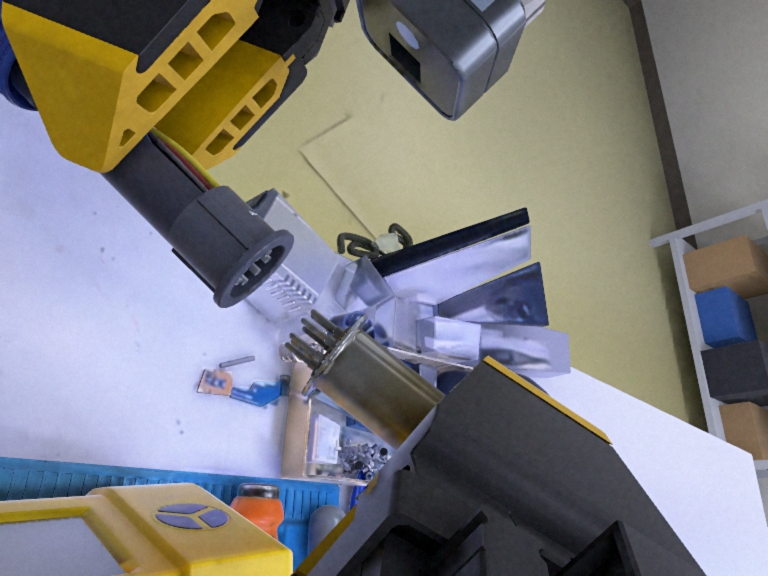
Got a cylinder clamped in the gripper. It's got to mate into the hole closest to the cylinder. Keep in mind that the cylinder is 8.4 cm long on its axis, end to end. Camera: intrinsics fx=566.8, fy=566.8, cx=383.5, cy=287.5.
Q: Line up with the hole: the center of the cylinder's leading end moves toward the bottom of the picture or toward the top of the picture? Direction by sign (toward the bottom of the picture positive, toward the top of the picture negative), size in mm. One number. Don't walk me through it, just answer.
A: -2.9
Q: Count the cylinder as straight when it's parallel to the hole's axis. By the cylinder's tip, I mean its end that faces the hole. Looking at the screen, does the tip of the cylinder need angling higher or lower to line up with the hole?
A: Higher
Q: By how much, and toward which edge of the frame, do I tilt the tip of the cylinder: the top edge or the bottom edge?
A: 6° toward the top edge
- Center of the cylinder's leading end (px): (299, 326)
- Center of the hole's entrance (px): (258, 272)
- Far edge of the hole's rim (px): (263, 278)
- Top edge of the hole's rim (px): (284, 247)
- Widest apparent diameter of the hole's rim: 73 px
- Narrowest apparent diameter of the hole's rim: 18 px
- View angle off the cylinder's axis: 81°
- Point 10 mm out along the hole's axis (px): (281, 295)
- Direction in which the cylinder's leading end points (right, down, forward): [-0.79, -0.61, 0.07]
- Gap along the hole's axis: 20.4 mm
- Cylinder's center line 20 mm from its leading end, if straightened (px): (348, 375)
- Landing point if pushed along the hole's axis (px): (249, 278)
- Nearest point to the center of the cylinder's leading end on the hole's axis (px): (306, 320)
